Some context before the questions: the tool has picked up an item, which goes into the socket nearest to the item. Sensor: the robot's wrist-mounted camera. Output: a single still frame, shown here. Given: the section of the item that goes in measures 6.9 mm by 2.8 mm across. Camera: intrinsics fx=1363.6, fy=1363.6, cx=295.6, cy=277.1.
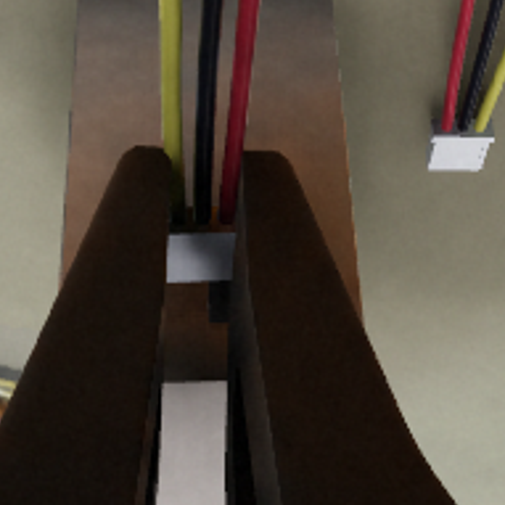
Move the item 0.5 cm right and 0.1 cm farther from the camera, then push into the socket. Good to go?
No. Swing the item's rear end 4° left, pivoting on its leading end. Turn it 4° clockwise, as seen from its rear end. Then make that move, and push it straight in.
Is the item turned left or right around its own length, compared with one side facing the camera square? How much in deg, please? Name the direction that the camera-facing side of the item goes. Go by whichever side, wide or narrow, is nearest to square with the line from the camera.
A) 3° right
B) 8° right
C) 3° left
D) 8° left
B
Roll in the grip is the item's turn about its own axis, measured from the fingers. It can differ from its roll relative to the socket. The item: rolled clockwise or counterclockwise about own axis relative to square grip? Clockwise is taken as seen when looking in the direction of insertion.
Counterclockwise
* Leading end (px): (198, 270)
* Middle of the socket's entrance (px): (260, 299)
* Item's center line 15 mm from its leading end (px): (208, 141)
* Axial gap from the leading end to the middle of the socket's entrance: 0.6 cm
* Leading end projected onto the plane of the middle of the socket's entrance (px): (200, 313)
